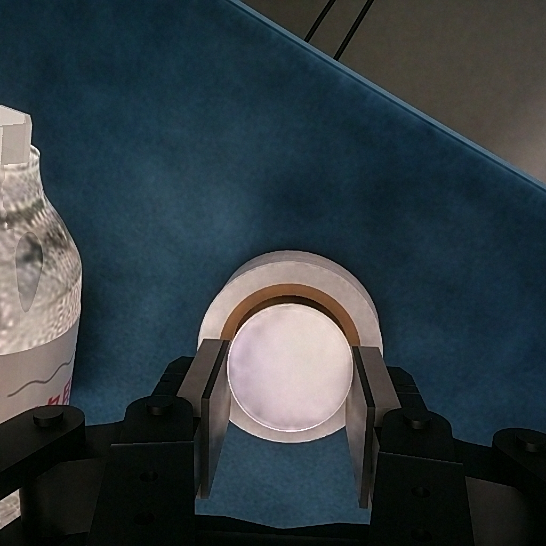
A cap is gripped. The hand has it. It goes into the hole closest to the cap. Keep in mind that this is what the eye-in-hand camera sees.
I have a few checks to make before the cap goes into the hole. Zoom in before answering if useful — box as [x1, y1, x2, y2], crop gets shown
[150, 220, 380, 450]
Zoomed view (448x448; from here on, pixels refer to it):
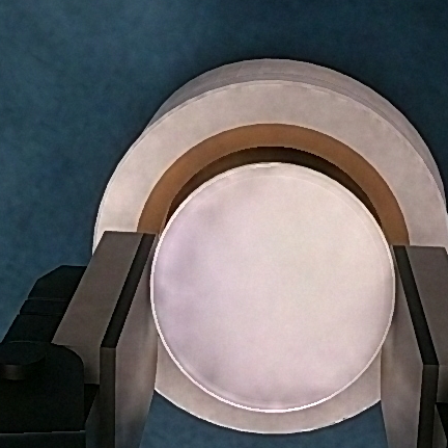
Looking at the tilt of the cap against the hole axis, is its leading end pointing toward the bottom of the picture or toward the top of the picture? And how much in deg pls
13.4° down
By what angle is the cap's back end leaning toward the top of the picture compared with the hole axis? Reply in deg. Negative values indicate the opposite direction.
13.4
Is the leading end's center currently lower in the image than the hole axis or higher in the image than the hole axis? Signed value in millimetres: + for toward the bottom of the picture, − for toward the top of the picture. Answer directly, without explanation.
-1
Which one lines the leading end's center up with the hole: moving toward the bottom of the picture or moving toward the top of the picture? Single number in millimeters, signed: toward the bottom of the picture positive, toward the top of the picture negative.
1
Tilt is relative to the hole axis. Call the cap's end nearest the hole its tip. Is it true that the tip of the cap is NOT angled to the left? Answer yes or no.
no
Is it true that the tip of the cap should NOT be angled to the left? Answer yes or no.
yes
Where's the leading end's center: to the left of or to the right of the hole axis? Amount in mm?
0 mm
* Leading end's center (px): (271, 282)
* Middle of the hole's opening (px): (271, 261)
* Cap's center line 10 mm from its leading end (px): (272, 284)
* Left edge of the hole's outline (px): (156, 259)
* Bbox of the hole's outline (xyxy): [156, 146, 387, 373]
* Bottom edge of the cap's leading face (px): (271, 404)
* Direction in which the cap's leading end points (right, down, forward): [0.02, 0.12, 0.99]
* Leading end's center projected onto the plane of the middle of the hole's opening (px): (273, 256)
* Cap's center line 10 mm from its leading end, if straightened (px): (269, 303)
